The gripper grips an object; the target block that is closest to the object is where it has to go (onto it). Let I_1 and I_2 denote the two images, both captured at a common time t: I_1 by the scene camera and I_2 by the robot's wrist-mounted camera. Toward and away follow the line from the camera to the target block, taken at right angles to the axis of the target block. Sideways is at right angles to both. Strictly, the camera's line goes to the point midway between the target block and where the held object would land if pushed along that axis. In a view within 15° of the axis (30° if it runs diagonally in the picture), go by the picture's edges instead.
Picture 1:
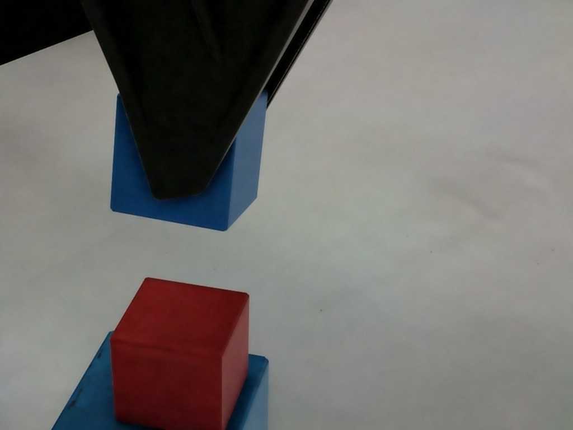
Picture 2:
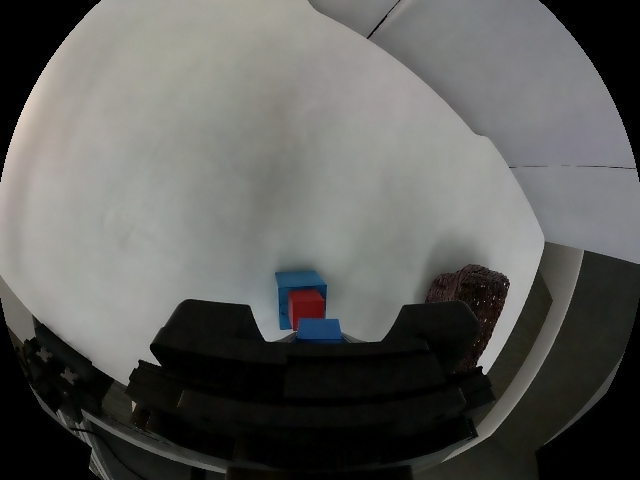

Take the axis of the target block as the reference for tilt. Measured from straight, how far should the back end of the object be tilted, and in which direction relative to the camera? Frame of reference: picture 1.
13°, toward the camera
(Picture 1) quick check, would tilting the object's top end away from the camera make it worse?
yes
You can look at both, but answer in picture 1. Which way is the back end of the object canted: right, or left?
It's canted right.
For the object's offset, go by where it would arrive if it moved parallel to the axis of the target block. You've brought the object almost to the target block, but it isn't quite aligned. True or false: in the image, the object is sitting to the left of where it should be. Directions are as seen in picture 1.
False
